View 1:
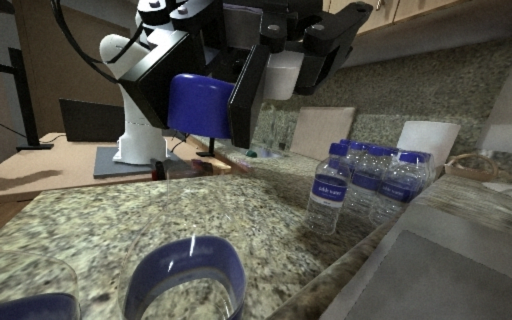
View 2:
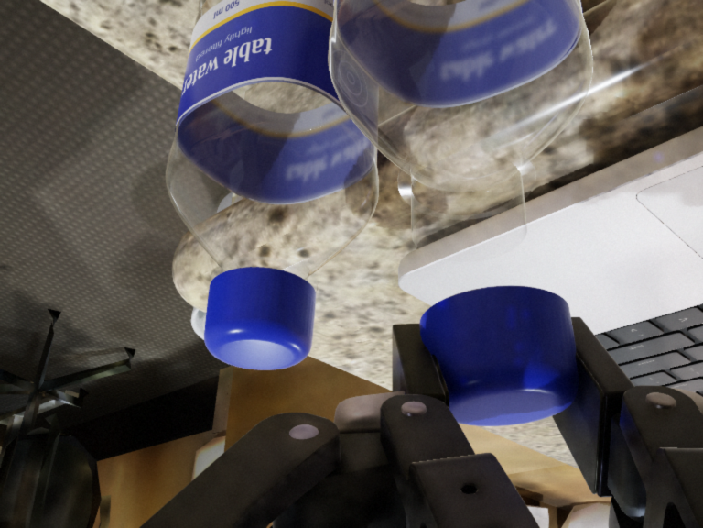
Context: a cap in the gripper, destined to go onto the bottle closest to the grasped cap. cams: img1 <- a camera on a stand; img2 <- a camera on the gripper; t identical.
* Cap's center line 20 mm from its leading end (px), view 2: (505, 409)
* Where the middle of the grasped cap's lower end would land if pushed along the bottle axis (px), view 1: (204, 172)
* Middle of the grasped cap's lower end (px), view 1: (207, 131)
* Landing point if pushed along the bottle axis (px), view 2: (488, 237)
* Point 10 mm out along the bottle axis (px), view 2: (470, 274)
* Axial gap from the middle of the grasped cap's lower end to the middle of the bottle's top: 0.0197 m

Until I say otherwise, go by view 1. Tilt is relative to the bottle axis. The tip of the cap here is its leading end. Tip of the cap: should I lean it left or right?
Right.
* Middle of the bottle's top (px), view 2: (468, 234)
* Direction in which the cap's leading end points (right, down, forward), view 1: [-0.19, 0.95, 0.25]
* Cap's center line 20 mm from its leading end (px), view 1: (213, 83)

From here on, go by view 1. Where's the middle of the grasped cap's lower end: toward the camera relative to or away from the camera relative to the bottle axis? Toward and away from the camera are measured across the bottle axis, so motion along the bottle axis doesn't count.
Toward

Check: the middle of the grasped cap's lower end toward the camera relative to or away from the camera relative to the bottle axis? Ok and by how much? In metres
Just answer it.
Toward, 0.0029 m
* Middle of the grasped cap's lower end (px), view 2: (493, 317)
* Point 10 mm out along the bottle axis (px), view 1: (198, 150)
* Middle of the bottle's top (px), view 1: (197, 170)

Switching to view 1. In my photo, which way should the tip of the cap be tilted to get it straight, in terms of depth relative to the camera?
Toward the camera

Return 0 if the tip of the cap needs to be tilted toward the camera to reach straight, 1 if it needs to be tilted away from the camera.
0
